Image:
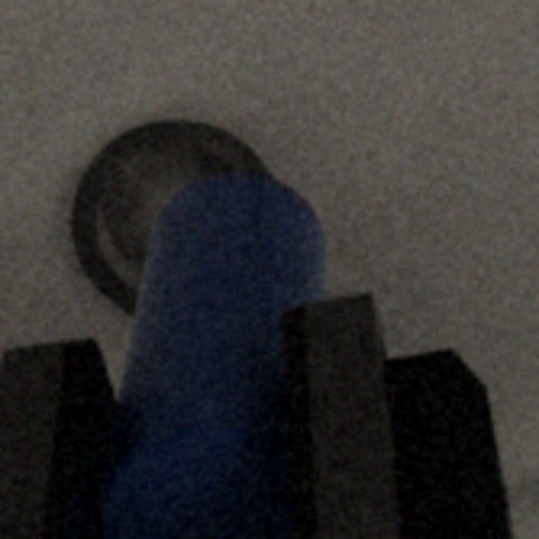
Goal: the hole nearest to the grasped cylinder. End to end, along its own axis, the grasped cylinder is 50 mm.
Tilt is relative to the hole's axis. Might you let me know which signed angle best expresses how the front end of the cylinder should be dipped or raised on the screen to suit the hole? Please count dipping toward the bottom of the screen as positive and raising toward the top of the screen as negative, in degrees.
+8°
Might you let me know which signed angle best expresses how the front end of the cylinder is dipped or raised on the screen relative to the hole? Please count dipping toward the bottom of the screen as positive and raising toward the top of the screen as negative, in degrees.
-8°
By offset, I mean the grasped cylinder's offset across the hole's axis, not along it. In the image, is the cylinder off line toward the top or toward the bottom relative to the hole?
Toward the top
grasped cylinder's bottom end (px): [238, 250]
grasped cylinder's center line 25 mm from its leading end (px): [227, 370]
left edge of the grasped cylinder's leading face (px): [149, 246]
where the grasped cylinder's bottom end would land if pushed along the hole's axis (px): [243, 183]
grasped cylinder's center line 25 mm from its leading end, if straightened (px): [230, 331]
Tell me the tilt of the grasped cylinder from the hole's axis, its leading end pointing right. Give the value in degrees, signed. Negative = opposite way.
0
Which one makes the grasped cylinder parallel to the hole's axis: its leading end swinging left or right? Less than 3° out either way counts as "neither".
neither
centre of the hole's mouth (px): [177, 224]
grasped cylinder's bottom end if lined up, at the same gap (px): [164, 294]
